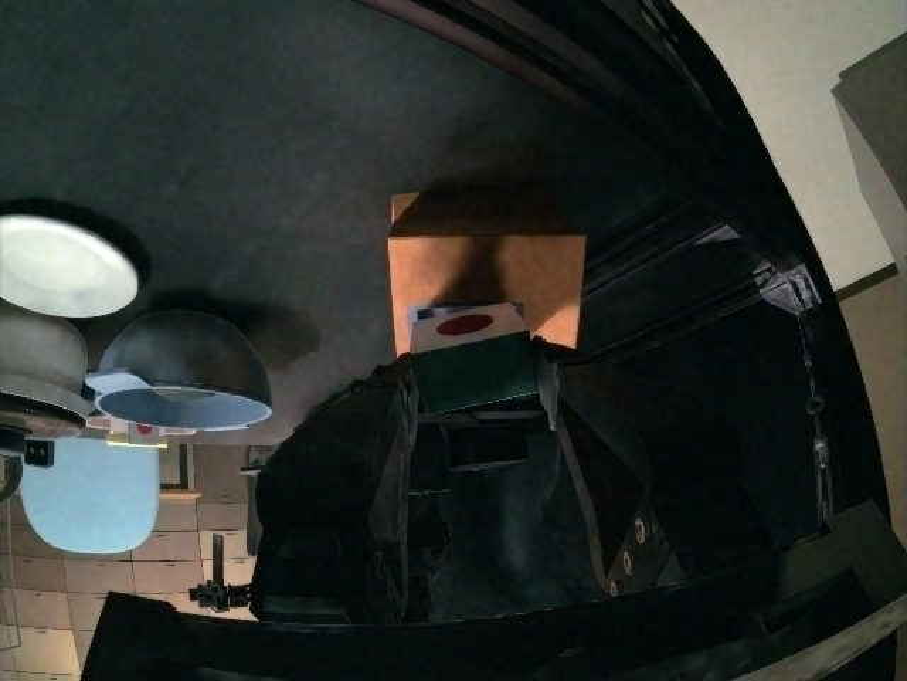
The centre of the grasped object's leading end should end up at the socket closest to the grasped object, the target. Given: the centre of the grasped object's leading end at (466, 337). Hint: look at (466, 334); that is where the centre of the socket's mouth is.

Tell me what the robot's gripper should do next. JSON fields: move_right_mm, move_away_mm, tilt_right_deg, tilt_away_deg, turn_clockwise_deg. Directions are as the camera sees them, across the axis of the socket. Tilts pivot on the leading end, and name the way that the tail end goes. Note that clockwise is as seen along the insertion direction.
{"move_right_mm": -0.1, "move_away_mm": 0.0, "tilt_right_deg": -1, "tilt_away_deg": 9, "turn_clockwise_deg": 10}

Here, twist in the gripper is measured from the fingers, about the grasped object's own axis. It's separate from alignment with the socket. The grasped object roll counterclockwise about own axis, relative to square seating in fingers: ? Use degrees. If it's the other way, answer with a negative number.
7
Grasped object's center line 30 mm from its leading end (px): (473, 367)
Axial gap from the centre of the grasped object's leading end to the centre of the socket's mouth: 0.0026 m
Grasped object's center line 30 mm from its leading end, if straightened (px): (473, 381)
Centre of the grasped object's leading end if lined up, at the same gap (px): (466, 337)
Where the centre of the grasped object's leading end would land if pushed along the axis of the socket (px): (466, 334)
